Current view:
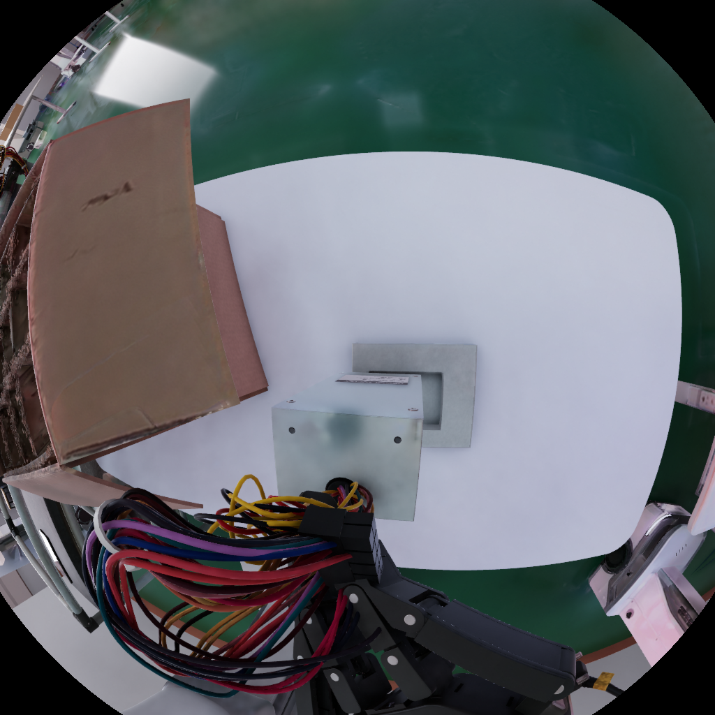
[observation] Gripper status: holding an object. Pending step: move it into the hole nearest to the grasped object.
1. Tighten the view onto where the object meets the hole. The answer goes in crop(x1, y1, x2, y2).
crop(200, 290, 530, 620)
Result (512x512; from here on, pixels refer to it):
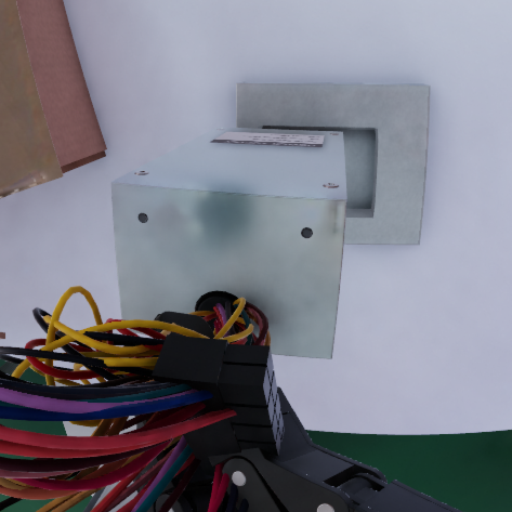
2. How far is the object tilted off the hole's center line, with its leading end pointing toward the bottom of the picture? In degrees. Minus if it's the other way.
0.0
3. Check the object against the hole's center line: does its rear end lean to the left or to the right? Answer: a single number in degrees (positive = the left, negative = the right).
+0.4
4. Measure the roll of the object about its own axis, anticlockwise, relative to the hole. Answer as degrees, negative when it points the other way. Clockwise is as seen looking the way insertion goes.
-0.9
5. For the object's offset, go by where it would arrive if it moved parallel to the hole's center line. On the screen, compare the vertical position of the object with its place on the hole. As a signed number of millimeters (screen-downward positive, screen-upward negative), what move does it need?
+3 mm
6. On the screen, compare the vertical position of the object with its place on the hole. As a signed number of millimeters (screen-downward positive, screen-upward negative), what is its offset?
-3 mm
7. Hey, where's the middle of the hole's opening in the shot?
(316, 172)
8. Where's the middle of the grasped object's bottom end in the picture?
(278, 176)
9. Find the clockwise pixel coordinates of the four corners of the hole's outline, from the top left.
(257, 125), (378, 127), (374, 218), (256, 213)
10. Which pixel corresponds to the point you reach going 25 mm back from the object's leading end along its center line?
(272, 186)
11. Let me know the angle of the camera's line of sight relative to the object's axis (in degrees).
15.9 degrees
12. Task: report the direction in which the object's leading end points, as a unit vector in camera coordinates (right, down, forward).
[0.20, -0.09, 0.98]
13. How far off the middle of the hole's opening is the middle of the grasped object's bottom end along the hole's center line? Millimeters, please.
Can't tell exactly from nearly end-on: roughly 21 to 55 mm. A side view would help.
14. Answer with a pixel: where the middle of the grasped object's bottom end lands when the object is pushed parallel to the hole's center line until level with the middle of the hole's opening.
(283, 167)
